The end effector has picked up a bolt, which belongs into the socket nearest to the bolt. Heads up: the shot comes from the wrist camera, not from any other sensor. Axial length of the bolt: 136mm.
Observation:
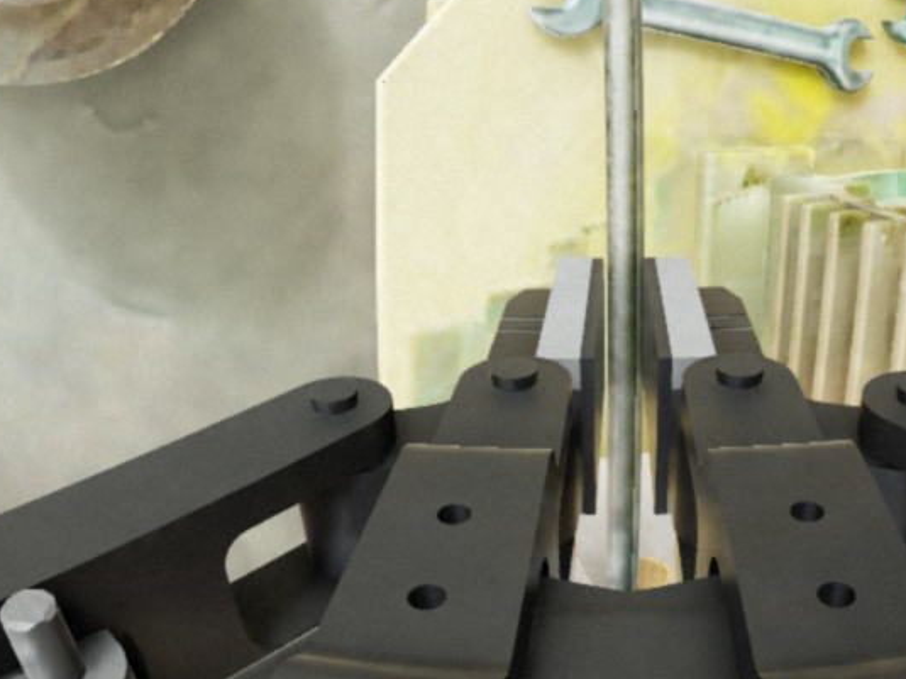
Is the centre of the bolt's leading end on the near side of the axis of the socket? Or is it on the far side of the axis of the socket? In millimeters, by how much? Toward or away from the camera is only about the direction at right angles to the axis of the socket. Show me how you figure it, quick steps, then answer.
Leading end at (622, 583), socket at (640, 573)
Gap along the axis ≈ 1.7 mm
Pushed straight in, it lands at (621, 590)
Its miss has a component of 18.0 px to the near side
Scale that way ≈ 2.98 px/mm
Offset = 18.0 / 2.98 = 6.0 mm
So: Near side, 6.0 mm
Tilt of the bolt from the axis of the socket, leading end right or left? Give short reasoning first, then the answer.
Leading end at (622, 583)
50 mm back along its center line: (625, 325)
If it were straight, that would be at (637, 321)
The difference has a component of 12.0 px left
At about 6.33 px/mm, that's 12.0 / 6.33 = 1.9 mm
Its tail end leans asin(1.9 / 50) = 2° that way, so its leading end points right
So: Right
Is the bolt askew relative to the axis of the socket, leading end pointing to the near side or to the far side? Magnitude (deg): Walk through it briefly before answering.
Leading end at (622, 583)
50 mm back along its center line: (625, 325)
If it were straight, that would be at (637, 321)
The difference has a component of 4.1 px to the near side
At about 1.84 px/mm, that's 4.1 / 1.84 = 2.2 mm
Its tail end leans asin(2.2 / 50) = 3° that way, so its leading end points to the far side
So: Far side, 3 degrees
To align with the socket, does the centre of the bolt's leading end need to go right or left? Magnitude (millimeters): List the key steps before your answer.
Leading end at (622, 583), socket at (640, 573)
Gap along the axis ≈ 1.7 mm
Pushed straight in, it lands at (621, 590)
Its miss has a component of 17.3 px left
Scale that way ≈ 5.47 px/mm
Offset = 17.3 / 5.47 = 3.2 mm
So: Right, 3.2 mm
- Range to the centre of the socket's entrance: 16.3 cm
